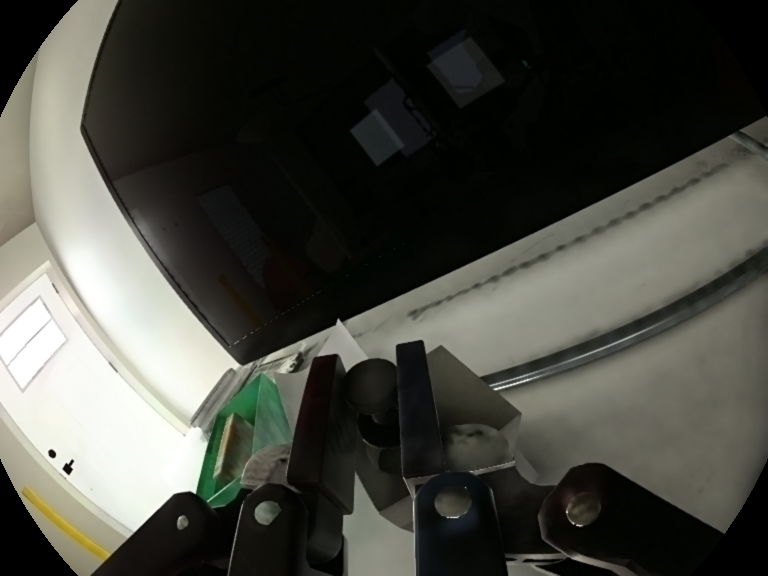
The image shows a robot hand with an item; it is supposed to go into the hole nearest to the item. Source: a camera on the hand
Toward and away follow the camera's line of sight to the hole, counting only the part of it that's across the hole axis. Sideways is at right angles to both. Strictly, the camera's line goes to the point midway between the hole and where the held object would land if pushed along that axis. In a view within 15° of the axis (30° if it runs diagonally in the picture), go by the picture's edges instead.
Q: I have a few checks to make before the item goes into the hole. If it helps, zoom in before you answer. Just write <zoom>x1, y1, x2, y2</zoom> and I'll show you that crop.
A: <zoom>330, 340, 500, 510</zoom>
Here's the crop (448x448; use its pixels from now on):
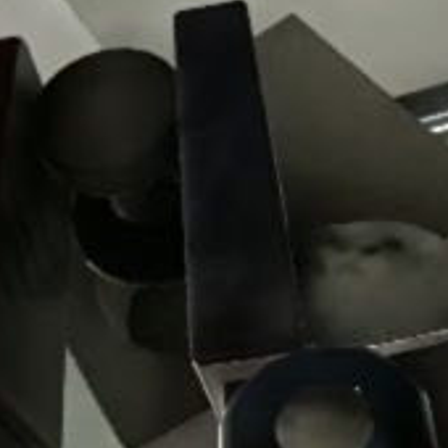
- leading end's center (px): [157, 216]
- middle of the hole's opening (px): [184, 268]
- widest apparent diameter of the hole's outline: 187 px
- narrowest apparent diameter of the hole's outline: 157 px
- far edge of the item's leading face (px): [127, 158]
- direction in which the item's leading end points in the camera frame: [0.25, 0.82, 0.52]
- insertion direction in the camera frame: [0.26, 0.81, 0.52]
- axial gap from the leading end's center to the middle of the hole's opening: 2.7 mm
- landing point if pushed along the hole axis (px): [163, 227]
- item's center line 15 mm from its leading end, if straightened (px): [121, 146]
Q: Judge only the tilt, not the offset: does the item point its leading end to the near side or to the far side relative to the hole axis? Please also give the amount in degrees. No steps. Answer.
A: 0°
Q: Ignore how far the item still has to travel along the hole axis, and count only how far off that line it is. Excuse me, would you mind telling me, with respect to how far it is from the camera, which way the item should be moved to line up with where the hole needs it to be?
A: Nearer the camera
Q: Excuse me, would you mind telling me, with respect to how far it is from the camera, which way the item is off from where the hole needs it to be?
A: Too far from the camera
